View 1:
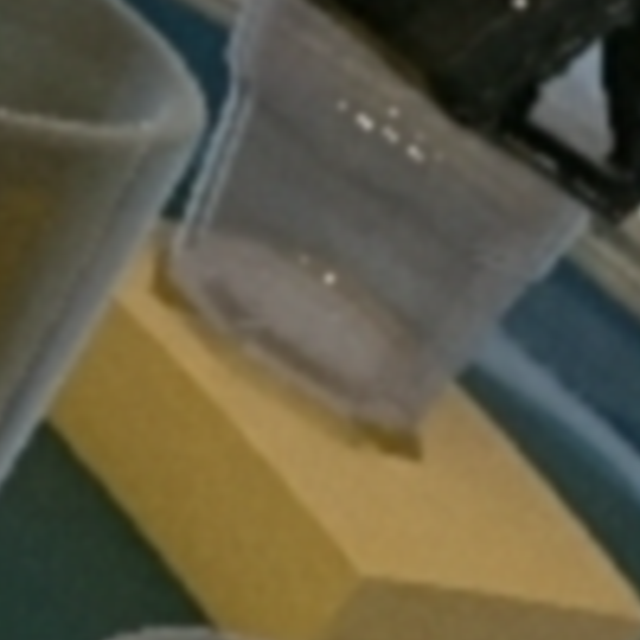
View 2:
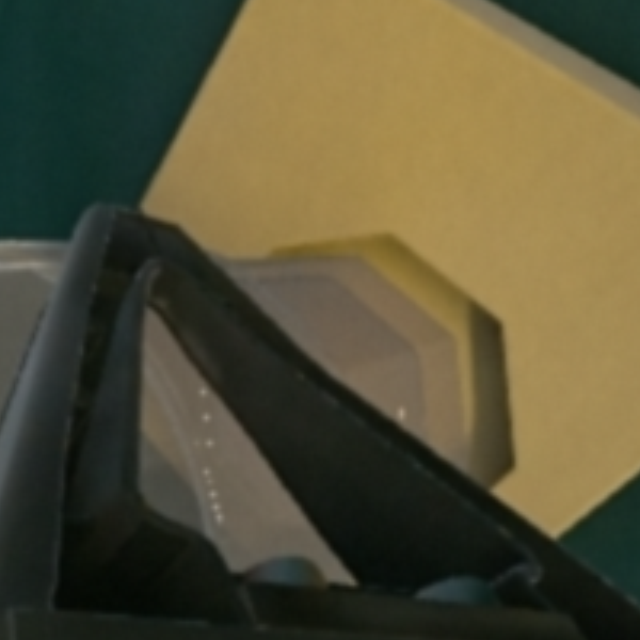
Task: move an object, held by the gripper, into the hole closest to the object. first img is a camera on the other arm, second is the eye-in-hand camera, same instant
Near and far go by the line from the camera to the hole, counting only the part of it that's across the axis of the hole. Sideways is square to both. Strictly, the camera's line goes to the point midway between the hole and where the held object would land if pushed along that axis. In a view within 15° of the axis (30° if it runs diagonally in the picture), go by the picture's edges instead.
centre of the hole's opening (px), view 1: (289, 350)
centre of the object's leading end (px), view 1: (292, 334)
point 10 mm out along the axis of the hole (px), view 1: (308, 317)
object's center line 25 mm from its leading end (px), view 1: (339, 250)
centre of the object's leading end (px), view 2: (322, 398)
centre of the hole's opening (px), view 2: (344, 394)
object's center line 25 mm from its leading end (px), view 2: (257, 422)
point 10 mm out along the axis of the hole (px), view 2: (320, 403)
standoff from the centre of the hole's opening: 3 mm
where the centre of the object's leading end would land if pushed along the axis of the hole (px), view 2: (329, 396)
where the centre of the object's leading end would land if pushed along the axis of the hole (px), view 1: (287, 343)
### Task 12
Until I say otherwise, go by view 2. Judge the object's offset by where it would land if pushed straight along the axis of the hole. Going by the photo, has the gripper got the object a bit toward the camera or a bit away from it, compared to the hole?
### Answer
A bit away from the camera, 4 mm.
